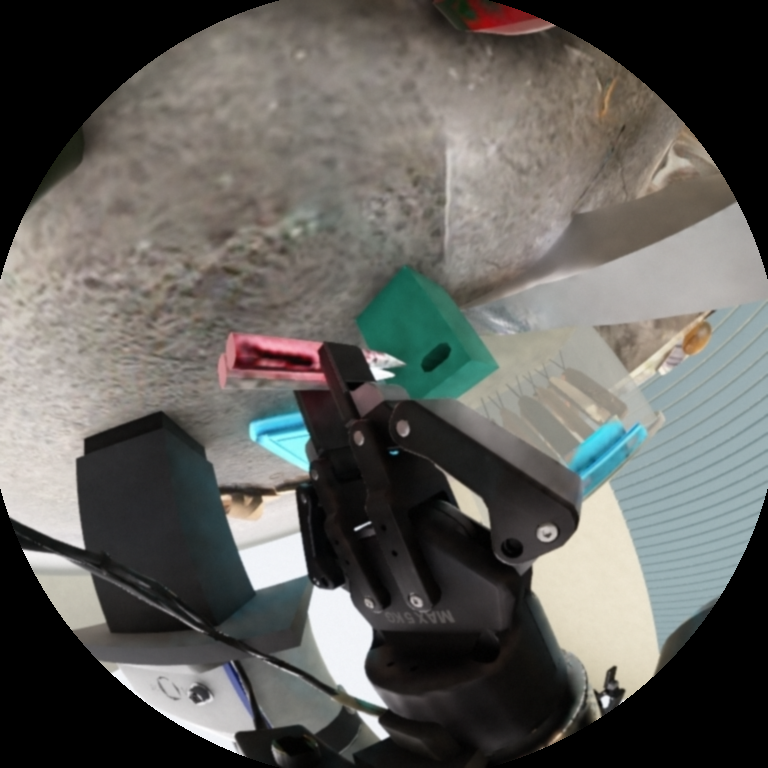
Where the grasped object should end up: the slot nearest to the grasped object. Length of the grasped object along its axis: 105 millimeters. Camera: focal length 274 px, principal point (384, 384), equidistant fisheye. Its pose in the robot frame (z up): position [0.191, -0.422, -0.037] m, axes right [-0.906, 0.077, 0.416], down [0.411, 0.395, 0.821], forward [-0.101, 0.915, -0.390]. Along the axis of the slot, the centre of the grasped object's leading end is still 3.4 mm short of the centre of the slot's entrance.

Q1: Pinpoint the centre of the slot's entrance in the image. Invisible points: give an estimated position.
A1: (435, 357)
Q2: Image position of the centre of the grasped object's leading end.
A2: (400, 370)
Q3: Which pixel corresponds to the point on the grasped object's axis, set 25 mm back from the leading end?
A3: (372, 367)
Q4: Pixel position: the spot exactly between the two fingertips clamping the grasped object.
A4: (324, 366)
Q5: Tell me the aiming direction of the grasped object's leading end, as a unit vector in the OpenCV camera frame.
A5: [0.65, 0.01, 0.76]
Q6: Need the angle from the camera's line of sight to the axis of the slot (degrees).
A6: 31
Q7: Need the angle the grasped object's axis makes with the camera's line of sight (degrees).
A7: 38
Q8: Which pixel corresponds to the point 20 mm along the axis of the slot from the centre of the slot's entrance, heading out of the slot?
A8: (416, 353)
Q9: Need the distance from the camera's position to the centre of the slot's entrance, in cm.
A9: 16.0 cm
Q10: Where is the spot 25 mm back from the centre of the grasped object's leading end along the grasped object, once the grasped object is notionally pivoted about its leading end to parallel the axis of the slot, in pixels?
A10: (372, 367)
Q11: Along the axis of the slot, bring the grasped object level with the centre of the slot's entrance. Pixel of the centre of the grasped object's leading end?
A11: (403, 370)
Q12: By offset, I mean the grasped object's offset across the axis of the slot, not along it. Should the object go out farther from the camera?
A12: No
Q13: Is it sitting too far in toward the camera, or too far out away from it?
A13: Too far out away from it
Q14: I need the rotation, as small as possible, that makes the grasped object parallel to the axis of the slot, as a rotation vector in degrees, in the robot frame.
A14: [1, 0, 0]
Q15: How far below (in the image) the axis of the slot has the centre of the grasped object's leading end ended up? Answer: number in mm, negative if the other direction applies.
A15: 10
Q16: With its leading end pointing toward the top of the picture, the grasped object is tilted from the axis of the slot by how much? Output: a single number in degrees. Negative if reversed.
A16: 1
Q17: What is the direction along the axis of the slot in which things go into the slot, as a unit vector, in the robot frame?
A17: [-0.66, 0.75, 0.00]
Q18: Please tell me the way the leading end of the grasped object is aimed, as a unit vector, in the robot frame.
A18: [-0.66, 0.75, -0.01]
